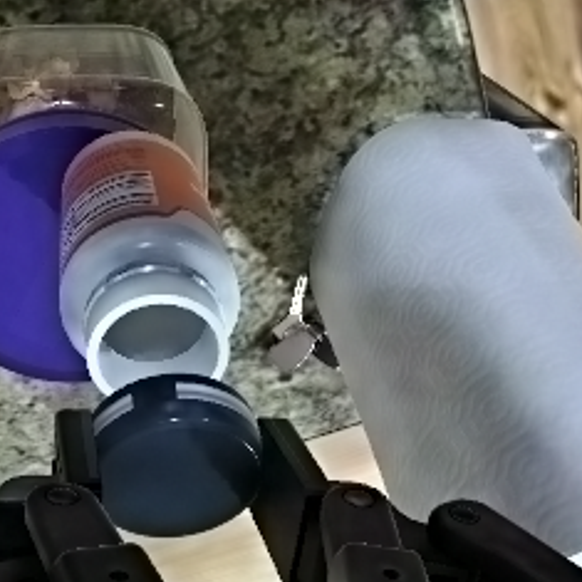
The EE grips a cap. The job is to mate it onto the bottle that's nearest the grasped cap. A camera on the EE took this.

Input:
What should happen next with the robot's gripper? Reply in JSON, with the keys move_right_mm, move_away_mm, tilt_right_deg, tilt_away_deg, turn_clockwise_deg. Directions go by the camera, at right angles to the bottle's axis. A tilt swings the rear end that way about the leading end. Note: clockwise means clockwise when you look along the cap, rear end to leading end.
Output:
{"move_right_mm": 0.0, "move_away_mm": 0.0, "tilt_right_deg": -1, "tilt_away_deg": -5, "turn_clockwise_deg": 0}
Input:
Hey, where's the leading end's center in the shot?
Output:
[170, 438]
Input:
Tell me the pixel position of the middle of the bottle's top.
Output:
[158, 356]
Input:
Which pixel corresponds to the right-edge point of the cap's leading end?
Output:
[256, 425]
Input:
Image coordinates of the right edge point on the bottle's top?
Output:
[230, 346]
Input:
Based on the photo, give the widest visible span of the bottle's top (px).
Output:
143 px
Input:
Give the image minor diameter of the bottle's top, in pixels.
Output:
116 px
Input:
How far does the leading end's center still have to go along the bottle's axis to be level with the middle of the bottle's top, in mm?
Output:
31.3 mm
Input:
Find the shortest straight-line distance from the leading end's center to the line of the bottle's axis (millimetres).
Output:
0.0 mm
